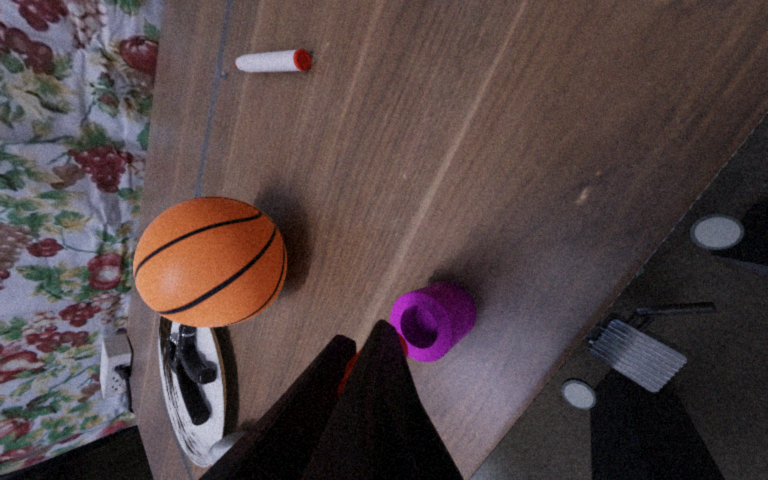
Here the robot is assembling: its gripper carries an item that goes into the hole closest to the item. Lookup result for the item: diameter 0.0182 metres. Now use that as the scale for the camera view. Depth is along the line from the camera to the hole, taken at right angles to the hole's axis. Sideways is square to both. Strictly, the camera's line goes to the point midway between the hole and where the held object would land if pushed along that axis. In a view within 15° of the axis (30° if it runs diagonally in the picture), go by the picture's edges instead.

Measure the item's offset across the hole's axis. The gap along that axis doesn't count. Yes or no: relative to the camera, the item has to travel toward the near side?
Yes
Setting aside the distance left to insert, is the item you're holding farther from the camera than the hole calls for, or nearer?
Farther
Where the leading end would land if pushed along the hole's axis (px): (416, 331)
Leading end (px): (389, 348)
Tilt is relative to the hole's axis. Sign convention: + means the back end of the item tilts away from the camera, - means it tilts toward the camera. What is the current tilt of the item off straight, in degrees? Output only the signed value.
-16
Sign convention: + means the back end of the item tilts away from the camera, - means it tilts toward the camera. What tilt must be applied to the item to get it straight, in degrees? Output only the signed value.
+16
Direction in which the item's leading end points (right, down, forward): [0.31, -0.01, 0.95]
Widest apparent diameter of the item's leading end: 41 px
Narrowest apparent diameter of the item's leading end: 36 px
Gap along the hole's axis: 25.8 mm
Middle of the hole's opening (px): (418, 327)
